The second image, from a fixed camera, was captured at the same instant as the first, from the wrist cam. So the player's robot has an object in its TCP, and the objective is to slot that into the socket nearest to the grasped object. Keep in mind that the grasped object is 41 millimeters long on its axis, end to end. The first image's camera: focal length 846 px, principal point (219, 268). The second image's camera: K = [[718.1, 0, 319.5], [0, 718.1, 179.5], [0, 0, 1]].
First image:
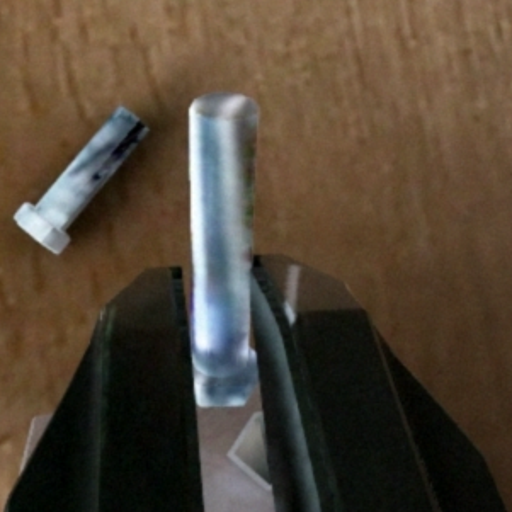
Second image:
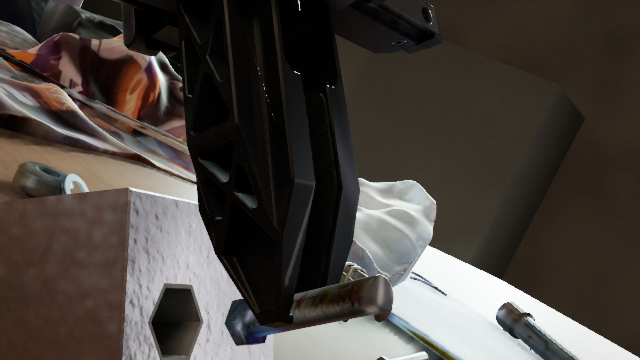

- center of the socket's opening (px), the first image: (292, 442)
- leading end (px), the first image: (219, 381)
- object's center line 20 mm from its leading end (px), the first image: (222, 261)
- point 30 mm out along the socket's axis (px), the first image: (258, 256)
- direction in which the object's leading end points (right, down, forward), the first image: [-0.02, 0.82, 0.57]
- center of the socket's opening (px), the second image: (177, 322)
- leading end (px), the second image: (242, 323)
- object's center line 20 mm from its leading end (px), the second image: (305, 309)
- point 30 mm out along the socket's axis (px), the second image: (287, 323)
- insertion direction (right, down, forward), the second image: [-0.87, 0.09, 0.49]
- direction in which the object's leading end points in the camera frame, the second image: [-0.75, 0.27, 0.61]
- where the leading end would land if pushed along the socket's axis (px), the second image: (200, 322)
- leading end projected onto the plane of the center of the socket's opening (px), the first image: (235, 452)
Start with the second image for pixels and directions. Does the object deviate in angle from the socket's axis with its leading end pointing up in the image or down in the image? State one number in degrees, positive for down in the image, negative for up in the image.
9
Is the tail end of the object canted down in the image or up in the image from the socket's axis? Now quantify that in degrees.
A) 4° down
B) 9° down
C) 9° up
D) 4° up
C
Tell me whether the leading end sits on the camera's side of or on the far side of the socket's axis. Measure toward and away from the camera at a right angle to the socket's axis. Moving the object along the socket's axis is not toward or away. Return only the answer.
far side
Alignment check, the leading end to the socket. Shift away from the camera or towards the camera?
towards
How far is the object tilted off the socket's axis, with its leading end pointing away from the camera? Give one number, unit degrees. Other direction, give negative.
11
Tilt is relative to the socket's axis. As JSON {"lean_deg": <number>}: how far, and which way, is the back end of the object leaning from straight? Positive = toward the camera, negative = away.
{"lean_deg": 11}
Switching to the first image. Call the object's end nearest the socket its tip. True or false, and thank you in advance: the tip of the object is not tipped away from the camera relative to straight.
False
